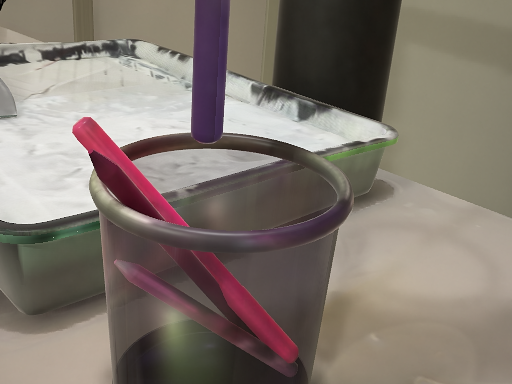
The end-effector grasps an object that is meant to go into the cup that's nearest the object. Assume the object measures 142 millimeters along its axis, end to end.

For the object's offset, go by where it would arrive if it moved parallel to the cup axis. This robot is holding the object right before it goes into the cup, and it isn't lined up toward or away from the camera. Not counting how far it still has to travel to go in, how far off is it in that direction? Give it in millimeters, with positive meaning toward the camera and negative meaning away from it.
-4 mm

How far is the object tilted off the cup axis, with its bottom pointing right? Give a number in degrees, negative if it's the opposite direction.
-1

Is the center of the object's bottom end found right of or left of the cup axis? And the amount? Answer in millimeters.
Left, 7 mm

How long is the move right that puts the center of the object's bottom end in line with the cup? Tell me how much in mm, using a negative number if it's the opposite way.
7

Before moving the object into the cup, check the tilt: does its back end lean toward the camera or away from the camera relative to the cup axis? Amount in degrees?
0 degrees

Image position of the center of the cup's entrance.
(224,173)

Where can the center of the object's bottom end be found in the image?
(206,140)

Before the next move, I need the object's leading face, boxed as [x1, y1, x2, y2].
[191, 135, 220, 145]

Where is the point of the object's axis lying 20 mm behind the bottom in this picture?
(209,84)

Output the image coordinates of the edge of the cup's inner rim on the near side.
(223,229)

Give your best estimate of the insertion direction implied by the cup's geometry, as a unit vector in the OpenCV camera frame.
[-0.07, 0.91, 0.41]

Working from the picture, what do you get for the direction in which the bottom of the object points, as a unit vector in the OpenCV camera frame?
[-0.08, 0.91, 0.41]

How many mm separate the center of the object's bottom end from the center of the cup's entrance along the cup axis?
11 mm

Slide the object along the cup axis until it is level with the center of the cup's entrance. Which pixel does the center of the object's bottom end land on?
(205,168)
